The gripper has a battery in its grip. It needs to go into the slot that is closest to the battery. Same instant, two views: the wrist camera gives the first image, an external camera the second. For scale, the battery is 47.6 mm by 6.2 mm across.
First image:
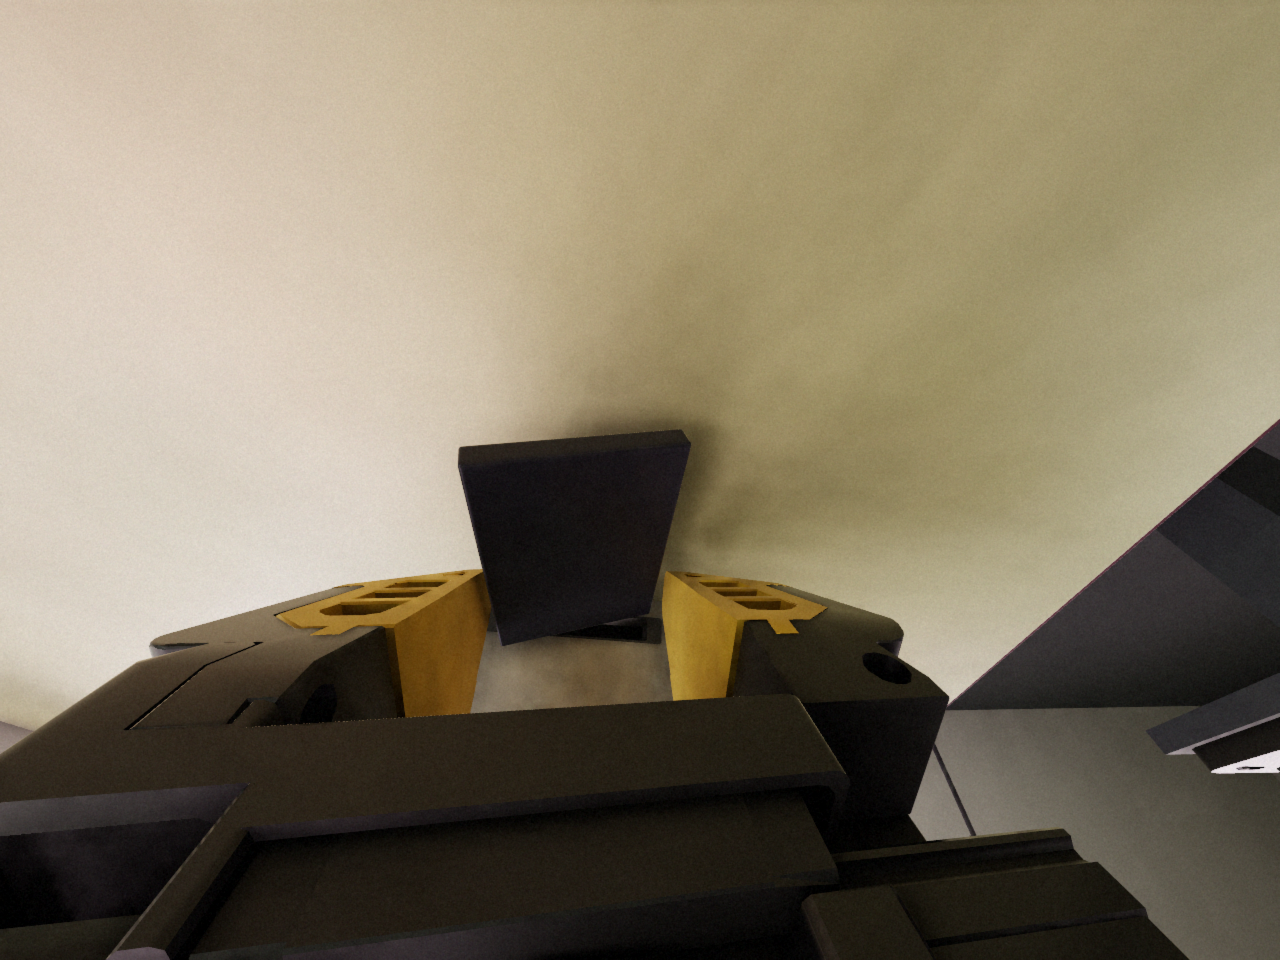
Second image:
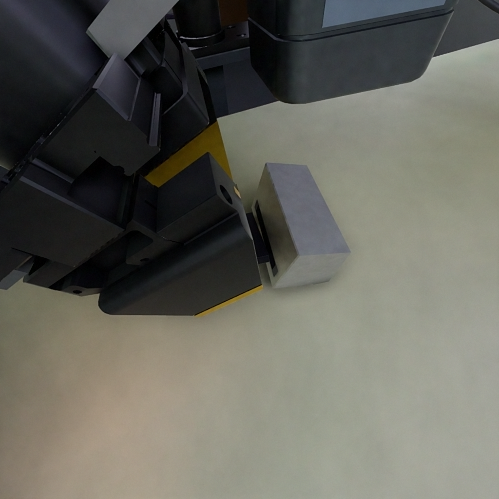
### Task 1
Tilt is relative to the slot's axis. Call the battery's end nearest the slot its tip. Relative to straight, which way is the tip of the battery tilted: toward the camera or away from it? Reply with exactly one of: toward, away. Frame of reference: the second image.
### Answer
toward
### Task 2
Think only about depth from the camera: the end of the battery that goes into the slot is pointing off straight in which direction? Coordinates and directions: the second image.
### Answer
Toward the camera
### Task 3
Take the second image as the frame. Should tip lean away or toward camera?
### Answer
away
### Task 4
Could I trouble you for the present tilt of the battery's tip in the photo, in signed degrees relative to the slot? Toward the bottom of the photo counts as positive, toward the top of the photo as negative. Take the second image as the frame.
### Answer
-10.1°
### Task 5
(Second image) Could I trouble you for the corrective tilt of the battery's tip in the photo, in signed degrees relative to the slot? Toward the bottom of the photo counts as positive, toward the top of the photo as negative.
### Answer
+10.1°
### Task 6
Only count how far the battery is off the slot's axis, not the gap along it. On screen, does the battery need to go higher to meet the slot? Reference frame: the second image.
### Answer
No
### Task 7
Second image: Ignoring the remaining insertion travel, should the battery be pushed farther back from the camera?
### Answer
No.
